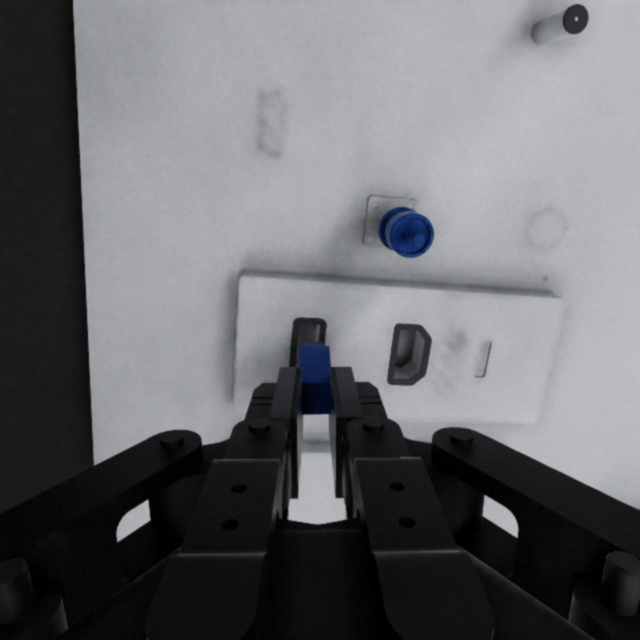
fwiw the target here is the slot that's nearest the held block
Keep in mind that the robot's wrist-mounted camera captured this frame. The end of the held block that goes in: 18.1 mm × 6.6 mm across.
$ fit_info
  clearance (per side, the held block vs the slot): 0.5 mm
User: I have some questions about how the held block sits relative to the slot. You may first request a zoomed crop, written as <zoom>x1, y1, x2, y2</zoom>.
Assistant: <zoom>250, 310, 380, 440</zoom>
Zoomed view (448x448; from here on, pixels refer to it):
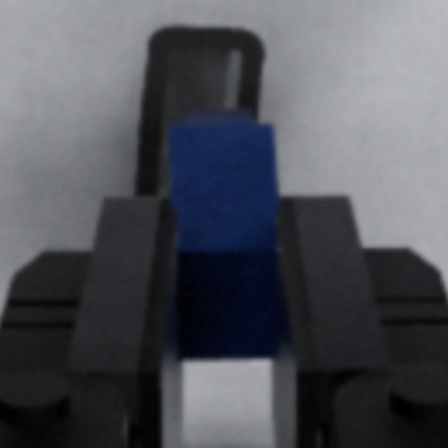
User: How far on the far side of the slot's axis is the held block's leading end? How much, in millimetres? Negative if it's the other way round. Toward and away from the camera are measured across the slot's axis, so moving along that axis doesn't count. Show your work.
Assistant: Leading end at [219, 196], slot at [198, 140]
Gap along the axis ≈ 8.2 mm
Pushed straight in, it lands at [212, 165]
Its miss has a component of 27.4 px away from the camera
Scale that way ≈ 9.11 px/mm
Offset = 27.4 / 9.11 = 3.0 mm
Final answer: 3.0
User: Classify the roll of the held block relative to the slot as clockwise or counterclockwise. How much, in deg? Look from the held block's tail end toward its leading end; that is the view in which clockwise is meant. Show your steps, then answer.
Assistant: Across its leading end, its midline runs from [186, 196] to [253, 195]
Matched to the slot, that would run from [186, 193] to [253, 198]
So it's rolled about 6° counterclockwise
Final answer: Counterclockwise, 6°
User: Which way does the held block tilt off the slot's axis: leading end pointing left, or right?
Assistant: Right
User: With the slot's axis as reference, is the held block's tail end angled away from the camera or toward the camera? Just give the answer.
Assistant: Toward
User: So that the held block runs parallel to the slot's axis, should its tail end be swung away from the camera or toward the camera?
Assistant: Away
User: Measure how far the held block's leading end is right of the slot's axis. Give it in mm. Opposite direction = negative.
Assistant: 0.9
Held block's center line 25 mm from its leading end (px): [226, 295]
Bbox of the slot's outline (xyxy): [153, 46, 243, 230]
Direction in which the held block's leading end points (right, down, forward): [-0.04, -0.25, 0.97]
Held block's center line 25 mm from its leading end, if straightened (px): [247, 310]
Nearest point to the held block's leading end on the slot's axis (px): [204, 170]
